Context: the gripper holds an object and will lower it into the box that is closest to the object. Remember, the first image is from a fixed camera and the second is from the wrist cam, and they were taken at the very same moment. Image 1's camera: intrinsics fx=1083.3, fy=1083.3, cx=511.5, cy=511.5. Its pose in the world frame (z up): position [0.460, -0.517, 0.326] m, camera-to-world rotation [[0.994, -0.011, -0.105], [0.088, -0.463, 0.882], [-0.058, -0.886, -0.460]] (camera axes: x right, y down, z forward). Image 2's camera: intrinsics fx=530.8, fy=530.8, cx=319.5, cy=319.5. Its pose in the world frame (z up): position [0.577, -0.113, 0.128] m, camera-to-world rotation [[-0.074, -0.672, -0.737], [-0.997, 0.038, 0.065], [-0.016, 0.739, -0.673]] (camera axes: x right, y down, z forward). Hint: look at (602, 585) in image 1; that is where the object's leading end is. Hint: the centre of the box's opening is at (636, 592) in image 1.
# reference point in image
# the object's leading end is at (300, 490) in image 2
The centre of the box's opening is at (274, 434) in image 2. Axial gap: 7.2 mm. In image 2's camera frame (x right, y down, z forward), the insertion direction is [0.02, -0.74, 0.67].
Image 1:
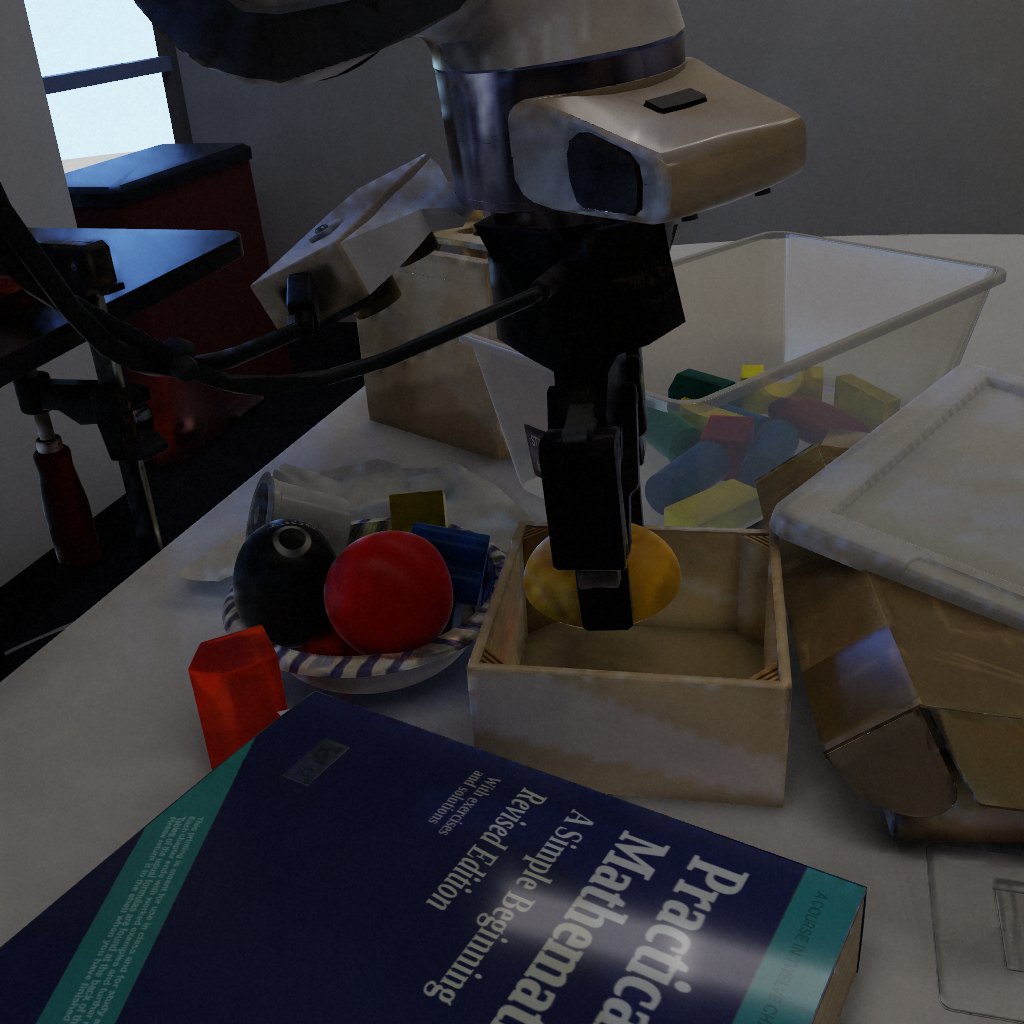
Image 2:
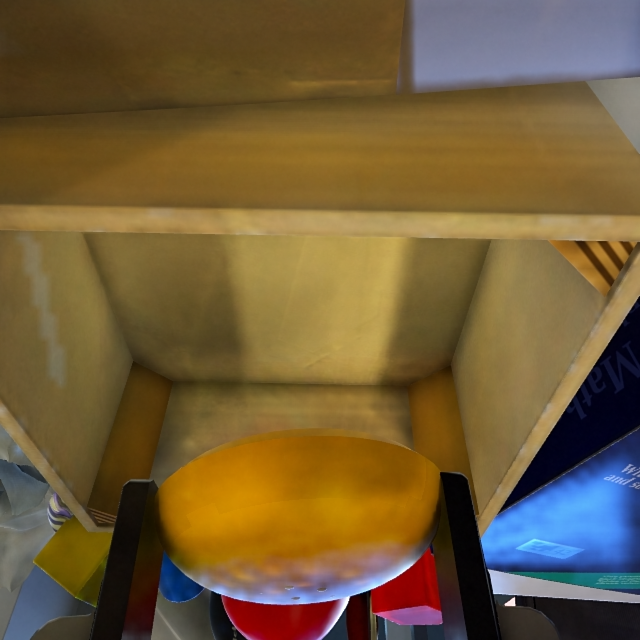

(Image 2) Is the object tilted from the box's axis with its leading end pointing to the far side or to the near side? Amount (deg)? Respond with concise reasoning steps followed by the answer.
Leading end at (300, 490)
20 mm back along its center line: (305, 574)
If it were straight, that would be at (297, 573)
The difference has a component of 0.6 px to the far side
At about 1.4 px/mm, that's 0.6 / 1.4 = 0.4 mm
Its back end leans asin(0.4 / 20) = 1° that way, so its leading end points to the near side
=> Near side, 1°
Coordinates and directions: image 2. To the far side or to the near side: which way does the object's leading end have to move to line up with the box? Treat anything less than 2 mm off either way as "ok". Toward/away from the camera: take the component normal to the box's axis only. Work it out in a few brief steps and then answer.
Image 2: leading end at (300, 490), box at (274, 434)
Image 1: leading end at (602, 585), box at (636, 592)
Let g be the gap along the axis, d the offset away from image 2's camera, and s the offset to the right in image 2
s ≈ 7.3 mm
In image 2 it looks 13.3 mm out along the axis: 0.87 g + 0.5 d - 0.02 s = 13.3
In image 1 it looks -15.3 mm across the axis (right is positive): -0.99 d - 0.14 s = -15.3
Solving: g = 7.2 mm, d = 14.4 mm
=> Near side
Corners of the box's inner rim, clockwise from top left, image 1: (525, 525), (769, 532), (779, 680), (477, 664)
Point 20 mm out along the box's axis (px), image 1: (636, 554)
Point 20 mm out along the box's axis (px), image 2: (268, 516)
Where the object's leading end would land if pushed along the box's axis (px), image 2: (302, 464)
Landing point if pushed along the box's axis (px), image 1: (602, 598)
